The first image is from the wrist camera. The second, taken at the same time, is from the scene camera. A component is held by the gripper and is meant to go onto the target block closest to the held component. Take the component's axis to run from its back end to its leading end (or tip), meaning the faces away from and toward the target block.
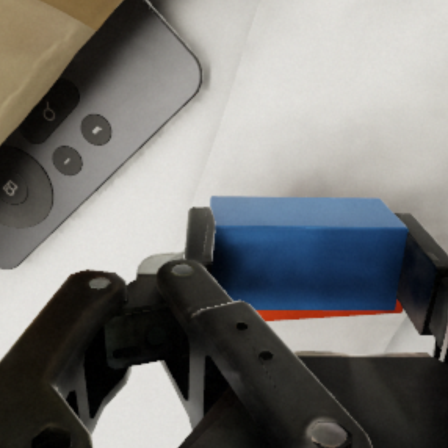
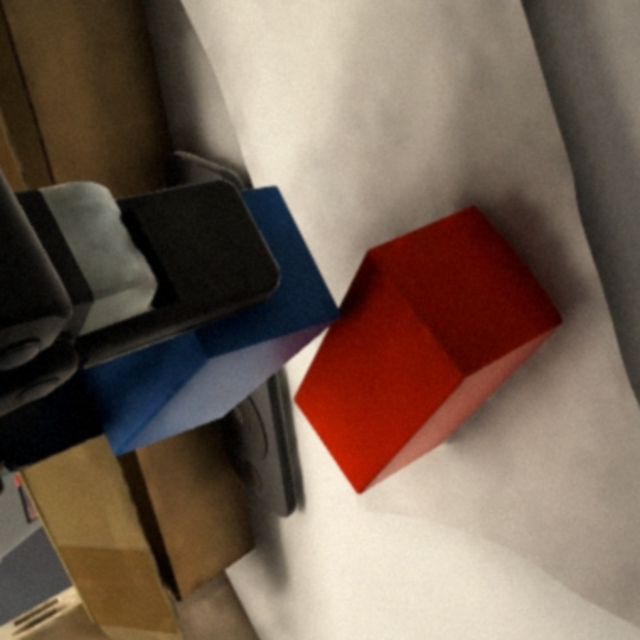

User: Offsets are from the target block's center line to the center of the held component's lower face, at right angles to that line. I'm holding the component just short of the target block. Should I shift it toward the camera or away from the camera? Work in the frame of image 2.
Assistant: I should shift it toward the camera.
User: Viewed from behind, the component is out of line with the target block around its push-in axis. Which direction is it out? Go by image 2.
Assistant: Clockwise
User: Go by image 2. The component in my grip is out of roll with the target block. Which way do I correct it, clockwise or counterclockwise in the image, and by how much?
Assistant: Counterclockwise, by 11°.
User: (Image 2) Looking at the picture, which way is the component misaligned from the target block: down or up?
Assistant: Up
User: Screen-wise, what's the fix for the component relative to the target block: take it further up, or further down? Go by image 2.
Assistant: Take it further down on the screen.
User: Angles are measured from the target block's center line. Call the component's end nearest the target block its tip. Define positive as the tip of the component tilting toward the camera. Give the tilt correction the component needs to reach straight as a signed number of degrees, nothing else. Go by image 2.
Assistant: 8
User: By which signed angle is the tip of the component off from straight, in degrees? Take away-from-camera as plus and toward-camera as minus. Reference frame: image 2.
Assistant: +8°
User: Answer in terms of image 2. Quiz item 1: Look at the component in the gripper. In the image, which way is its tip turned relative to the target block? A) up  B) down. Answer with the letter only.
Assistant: B
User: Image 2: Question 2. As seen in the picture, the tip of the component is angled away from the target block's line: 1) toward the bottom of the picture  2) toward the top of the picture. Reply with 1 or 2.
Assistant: 1
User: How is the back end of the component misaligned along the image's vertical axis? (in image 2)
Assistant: Tilted up
